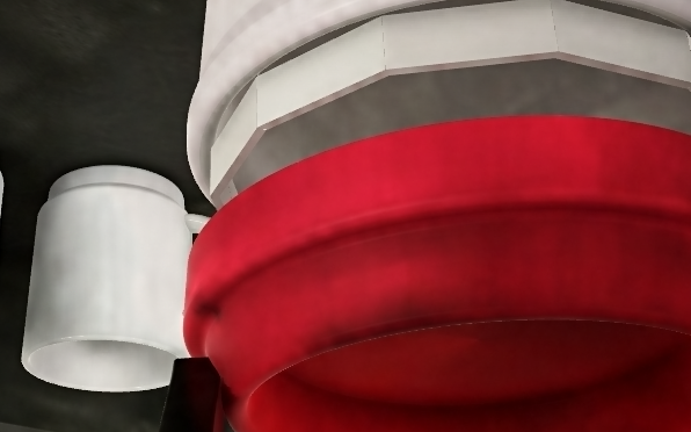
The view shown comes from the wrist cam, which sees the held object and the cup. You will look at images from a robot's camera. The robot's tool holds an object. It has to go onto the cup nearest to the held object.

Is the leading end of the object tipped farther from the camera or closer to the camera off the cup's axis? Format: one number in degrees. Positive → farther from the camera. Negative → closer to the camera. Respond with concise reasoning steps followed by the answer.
If it were straight, the object would be seen about 67° from end-on
It's seen about 65° from end-on
Its rear end leans 67 - 65 = 2° closer to the camera, so its leading end points farther from the camera
=> 2
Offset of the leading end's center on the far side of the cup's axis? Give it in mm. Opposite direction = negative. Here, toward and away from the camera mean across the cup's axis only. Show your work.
Leading end at [471, 274], cup at [468, 205]
Gap along the axis ≈ 9.7 mm
Pushed straight on, it lands at [465, 219]
Its miss has a component of 13.5 px farther from the camera
Scale that way ≈ 2.78 px/mm
Offset = 13.5 / 2.78 = 4.9 mm
=> 4.9
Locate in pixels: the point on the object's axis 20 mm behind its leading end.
[484, 395]
